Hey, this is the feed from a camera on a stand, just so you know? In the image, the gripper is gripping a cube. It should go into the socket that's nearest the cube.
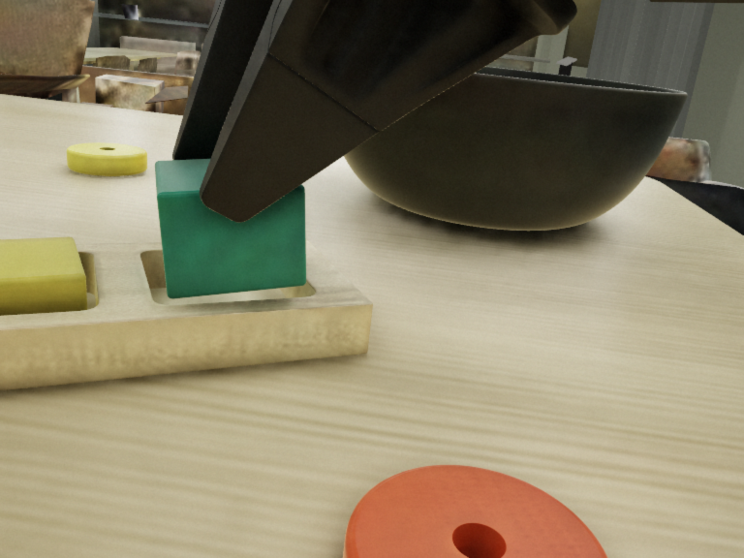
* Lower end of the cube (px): x=231, y=268
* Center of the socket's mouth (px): x=224, y=271
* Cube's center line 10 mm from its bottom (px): x=228, y=230
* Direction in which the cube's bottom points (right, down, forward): [-0.02, 0.92, 0.38]
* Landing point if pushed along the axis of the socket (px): x=230, y=278
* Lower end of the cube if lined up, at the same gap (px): x=225, y=261
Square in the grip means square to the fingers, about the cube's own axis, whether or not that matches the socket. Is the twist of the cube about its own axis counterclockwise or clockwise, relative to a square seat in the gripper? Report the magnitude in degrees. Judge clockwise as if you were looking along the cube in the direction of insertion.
Clockwise, 6°
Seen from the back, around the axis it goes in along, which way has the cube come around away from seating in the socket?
Clockwise
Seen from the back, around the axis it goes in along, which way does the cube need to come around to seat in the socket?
Counterclockwise
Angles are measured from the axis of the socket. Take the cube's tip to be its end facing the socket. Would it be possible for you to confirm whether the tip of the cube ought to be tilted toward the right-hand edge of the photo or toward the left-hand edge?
It ought to be tilted toward the left-hand edge.
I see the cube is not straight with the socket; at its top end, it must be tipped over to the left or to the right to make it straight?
It must be tipped to the right.
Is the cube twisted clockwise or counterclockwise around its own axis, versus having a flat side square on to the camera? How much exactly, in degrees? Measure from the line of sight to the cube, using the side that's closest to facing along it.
Counterclockwise, 5°
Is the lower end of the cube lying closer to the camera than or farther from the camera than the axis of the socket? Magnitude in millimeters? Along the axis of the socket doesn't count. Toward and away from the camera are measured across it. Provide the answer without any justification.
Closer, 5.0 mm
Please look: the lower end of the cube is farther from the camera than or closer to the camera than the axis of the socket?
Closer
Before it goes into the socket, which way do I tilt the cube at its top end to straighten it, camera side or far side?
Far side
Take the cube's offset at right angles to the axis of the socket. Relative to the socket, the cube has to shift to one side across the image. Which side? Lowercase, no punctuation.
left
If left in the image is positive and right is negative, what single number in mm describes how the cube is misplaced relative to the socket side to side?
-1.6 mm
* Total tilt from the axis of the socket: 5°
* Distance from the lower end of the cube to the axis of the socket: 5.3 mm
